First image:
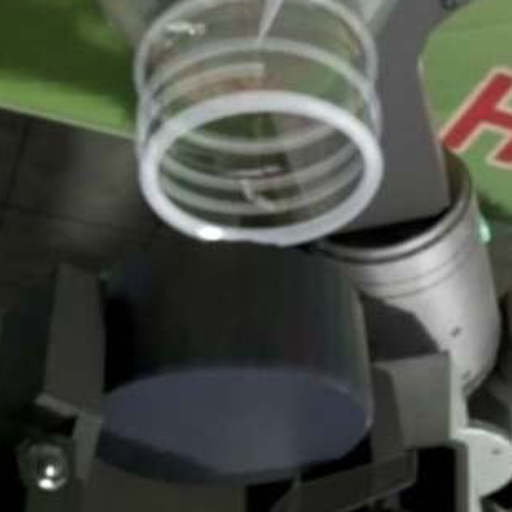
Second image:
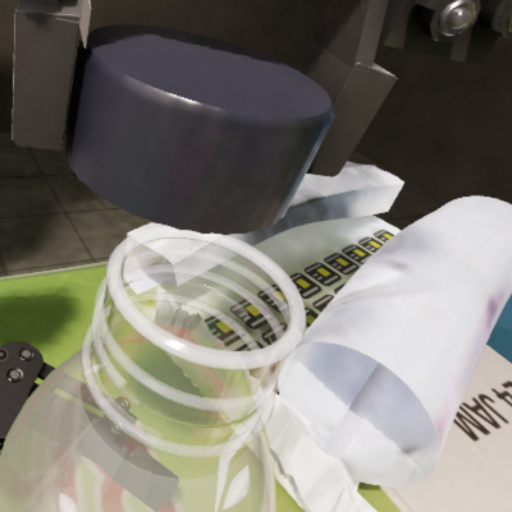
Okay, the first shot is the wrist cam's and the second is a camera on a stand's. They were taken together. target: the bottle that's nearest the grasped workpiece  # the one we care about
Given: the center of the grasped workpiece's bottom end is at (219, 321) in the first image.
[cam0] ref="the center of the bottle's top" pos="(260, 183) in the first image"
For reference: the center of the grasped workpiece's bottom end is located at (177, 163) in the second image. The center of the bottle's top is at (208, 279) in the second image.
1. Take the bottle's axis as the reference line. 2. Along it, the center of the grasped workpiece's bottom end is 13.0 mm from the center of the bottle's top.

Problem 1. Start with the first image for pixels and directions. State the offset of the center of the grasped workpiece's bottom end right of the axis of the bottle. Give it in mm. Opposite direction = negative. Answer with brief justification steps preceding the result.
Leading end at (219, 321), bottle at (260, 183)
Gap along the axis ≈ 13.0 mm
Pushed straight on, it lands at (219, 245)
Its miss has a component of 42.2 px left
Scale that way ≈ 6.98 px/mm
Offset = 42.2 / 6.98 = 6.0 mm
So: -6.0
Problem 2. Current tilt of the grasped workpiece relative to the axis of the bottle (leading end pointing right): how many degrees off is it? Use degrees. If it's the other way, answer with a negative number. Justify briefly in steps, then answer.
Leading end at (219, 321)
10 mm back along its center line: (221, 384)
If it were straight, that would be at (219, 385)
The difference has a component of 1.6 px right
At about 7.31 px/mm, that's 1.6 / 7.31 = 0.2 mm
Its back end leans asin(0.2 / 10) = 1° that way, so its leading end points left
So: -1
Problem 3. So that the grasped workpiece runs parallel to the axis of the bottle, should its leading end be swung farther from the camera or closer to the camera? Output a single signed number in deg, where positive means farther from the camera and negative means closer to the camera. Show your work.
Leading end at (219, 321)
10 mm back along its center line: (221, 384)
If it were straight, that would be at (219, 385)
The difference has a component of 1.4 px closer to the camera
At about 3.0 px/mm, that's 1.4 / 3.0 = 0.5 mm
Its back end leans asin(0.5 / 10) = 3° that way, so its leading end points farther from the camera
So: -3
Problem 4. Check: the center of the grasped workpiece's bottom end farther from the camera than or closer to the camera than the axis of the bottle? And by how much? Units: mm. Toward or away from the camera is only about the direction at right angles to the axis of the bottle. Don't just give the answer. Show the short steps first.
The first image: leading end at (219, 321), bottle at (260, 183)
The second image: leading end at (177, 163), bottle at (208, 279)
Let g be the gap along the axis, d the offset away from the first image's camera, and s the offset to the right in the first image
s ≈ -6.1 mm
In the first image it looks 19.5 mm out along the axis: 0.8 g + 0.6 d + 0.02 s = 19.5
In the second image it looks -11.9 mm across the axis (right is positive): -0.93 d - 0.37 s = -11.9
Solving: g = 13.1 mm, d = 15.2 mm
So: farther, 15.2 mm
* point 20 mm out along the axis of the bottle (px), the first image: (265, 312)
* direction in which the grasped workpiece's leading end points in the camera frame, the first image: [-0.03, -0.78, 0.63]
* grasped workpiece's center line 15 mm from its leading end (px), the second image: (203, 81)
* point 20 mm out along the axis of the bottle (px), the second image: (247, 173)
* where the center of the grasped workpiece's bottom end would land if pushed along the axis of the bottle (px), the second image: (161, 223)
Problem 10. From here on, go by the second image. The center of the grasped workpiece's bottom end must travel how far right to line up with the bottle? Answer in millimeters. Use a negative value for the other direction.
+10.9
